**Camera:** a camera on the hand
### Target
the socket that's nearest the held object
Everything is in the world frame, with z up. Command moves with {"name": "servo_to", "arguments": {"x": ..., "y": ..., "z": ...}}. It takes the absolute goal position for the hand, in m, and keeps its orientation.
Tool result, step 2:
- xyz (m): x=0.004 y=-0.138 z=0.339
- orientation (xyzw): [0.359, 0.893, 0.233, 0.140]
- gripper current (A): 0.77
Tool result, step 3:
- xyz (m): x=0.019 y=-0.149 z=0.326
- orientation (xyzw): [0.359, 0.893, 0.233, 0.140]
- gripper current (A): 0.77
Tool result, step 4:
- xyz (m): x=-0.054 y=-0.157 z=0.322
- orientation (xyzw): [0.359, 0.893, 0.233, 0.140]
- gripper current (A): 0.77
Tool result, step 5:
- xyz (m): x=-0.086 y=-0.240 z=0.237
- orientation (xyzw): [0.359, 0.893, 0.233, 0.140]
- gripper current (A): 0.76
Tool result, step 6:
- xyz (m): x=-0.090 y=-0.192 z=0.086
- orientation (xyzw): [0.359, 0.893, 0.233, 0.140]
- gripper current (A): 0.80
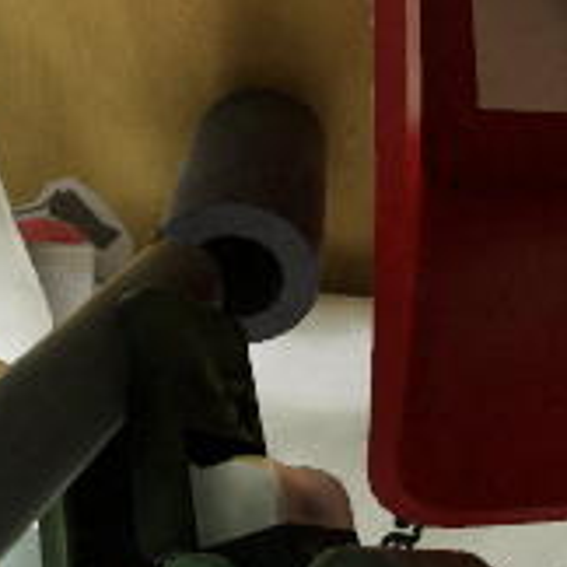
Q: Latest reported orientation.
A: [0.359, 0.893, 0.233, 0.140]
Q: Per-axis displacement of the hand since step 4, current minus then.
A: x=-0.036 y=-0.035 z=-0.236
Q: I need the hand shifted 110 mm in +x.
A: {"name": "servo_to", "arguments": {"x": 0.020, "y": -0.192, "z": 0.086}}
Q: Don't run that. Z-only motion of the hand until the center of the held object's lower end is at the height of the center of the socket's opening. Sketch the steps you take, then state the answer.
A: Now at x=-0.090 y=-0.192 z=0.086
Move by x=0.000 y=0.000 z=-0.015
x: -0.090 + 0.000 = -0.090
y: -0.192 + 0.000 = -0.192
z: 0.086 - 0.015 = 0.071
So: {"name": "servo_to", "arguments": {"x": -0.090, "y": -0.192, "z": 0.071}}
